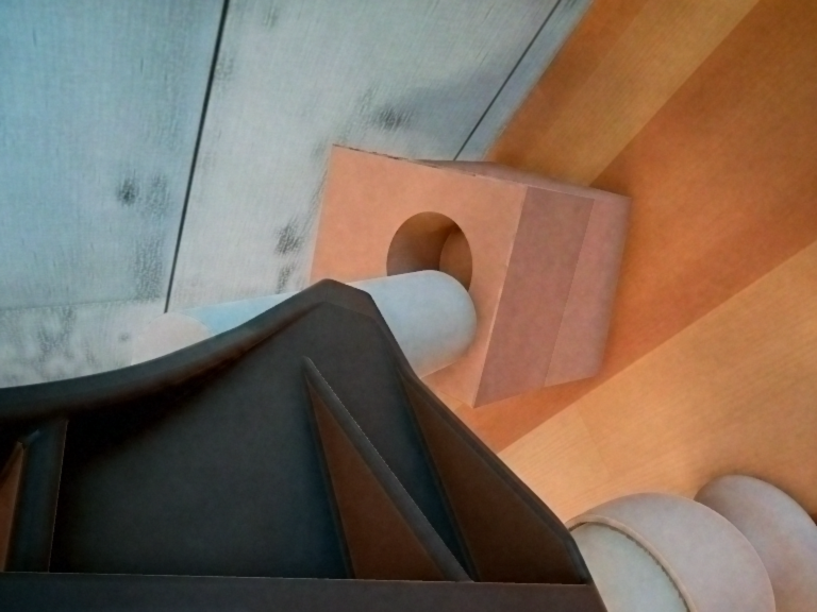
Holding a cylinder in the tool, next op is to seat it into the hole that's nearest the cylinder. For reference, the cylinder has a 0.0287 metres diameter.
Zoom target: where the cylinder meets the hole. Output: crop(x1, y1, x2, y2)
crop(280, 130, 700, 550)
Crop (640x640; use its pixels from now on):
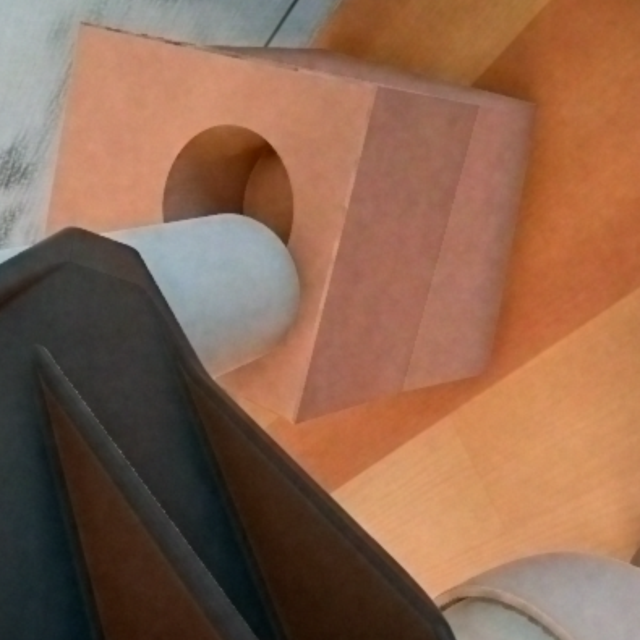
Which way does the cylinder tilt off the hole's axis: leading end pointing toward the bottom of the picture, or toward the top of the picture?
up
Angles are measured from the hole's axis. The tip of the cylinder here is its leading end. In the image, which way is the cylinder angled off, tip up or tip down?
Tip up
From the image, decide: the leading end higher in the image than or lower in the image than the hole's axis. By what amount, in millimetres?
lower, 15.4 mm
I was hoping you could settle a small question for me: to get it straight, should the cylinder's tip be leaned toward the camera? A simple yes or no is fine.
Yes
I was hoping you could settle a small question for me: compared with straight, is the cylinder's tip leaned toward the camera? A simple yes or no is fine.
No
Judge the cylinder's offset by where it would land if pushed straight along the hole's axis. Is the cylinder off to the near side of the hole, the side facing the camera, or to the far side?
near
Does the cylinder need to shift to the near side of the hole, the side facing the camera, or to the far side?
far
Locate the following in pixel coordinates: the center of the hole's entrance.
[224, 209]
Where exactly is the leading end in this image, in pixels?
[232, 287]
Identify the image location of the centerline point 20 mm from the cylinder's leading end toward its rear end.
[177, 304]
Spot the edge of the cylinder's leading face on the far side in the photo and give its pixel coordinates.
[169, 290]
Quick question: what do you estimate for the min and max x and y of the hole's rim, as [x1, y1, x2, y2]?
[162, 124, 293, 292]
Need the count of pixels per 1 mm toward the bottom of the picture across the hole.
5.1
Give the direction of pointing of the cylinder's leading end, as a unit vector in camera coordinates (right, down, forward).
[0.51, -0.13, 0.85]
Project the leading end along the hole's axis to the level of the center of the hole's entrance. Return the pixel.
[241, 286]
